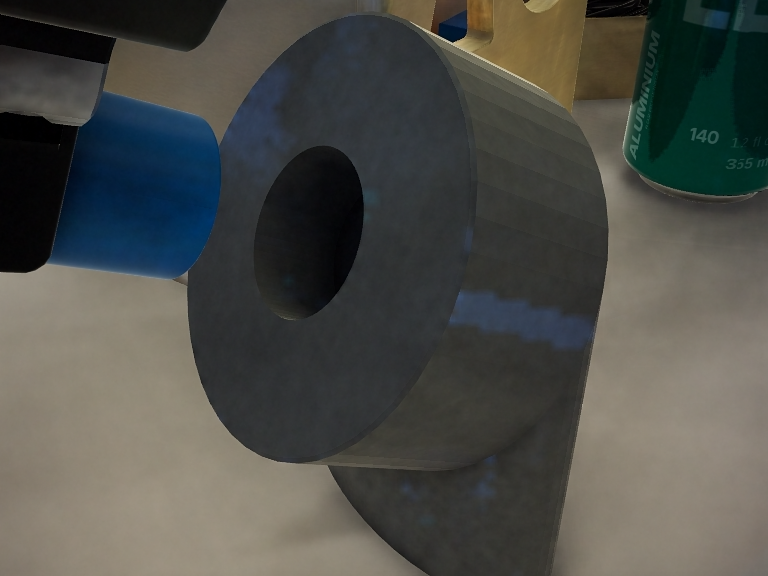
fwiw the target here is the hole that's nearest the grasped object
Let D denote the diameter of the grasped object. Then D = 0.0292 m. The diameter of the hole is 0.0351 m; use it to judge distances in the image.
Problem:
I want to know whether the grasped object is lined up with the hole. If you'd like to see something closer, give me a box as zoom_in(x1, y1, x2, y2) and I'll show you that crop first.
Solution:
zoom_in(10, 10, 470, 470)
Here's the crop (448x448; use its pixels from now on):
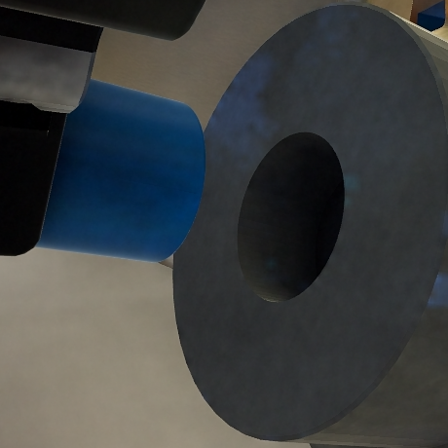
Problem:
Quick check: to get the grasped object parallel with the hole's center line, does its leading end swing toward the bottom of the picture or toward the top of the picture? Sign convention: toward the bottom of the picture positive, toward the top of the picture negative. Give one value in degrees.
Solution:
4
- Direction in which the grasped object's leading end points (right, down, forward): [0.77, 0.12, 0.63]
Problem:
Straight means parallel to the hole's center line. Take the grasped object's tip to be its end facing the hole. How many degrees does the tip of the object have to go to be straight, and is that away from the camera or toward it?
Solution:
2°, away from the camera
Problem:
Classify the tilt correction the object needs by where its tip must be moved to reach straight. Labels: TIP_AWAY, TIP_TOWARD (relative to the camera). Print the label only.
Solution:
TIP_AWAY
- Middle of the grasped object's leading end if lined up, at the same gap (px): (161, 183)
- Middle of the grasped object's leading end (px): (165, 182)
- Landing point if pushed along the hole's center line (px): (291, 216)
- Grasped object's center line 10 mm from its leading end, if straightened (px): (114, 168)
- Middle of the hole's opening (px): (287, 216)
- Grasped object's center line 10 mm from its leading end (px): (113, 172)
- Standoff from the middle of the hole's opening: 29 mm
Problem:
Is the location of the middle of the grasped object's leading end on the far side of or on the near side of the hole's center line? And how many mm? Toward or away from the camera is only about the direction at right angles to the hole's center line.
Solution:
1 mm to the near side
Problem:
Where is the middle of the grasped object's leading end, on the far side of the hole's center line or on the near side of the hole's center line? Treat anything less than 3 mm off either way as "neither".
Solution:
neither
